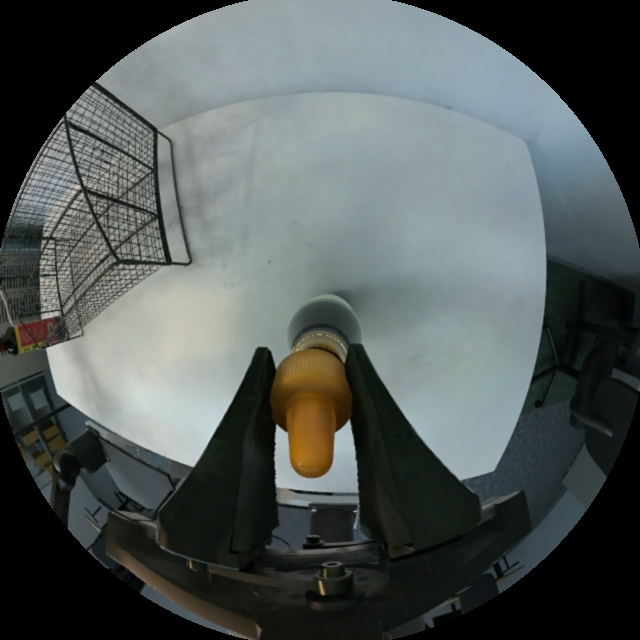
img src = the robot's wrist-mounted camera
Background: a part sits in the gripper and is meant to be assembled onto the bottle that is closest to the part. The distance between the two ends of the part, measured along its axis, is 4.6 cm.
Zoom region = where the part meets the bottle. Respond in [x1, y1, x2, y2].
[210, 300, 440, 530]
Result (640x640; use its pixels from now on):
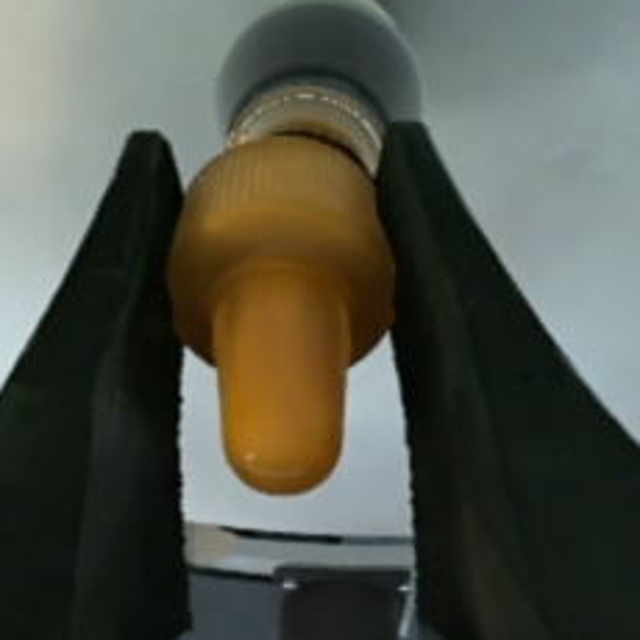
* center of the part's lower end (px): (281, 228)
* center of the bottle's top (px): (298, 207)
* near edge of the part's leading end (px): (302, 136)
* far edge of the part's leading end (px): (263, 306)
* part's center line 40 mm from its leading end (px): (282, 433)
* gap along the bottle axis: 5 mm
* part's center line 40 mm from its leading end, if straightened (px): (238, 399)
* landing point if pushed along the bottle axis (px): (284, 215)

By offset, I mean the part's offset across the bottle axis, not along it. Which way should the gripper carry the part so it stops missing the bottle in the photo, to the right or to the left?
It should carry it to the right.

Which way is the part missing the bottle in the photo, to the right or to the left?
It's missing it to the left.

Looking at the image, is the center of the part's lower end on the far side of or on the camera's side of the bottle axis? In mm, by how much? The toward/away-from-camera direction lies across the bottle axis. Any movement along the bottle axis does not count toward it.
far side, 2 mm

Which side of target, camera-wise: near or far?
Far.

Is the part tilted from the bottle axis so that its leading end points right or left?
left

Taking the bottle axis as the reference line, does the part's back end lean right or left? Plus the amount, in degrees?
right, 7°

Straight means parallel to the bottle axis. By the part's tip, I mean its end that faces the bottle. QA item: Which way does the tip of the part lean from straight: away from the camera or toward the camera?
The tip leans 5° toward the camera.

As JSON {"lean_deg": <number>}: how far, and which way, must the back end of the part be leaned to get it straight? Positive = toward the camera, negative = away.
{"lean_deg": 5}
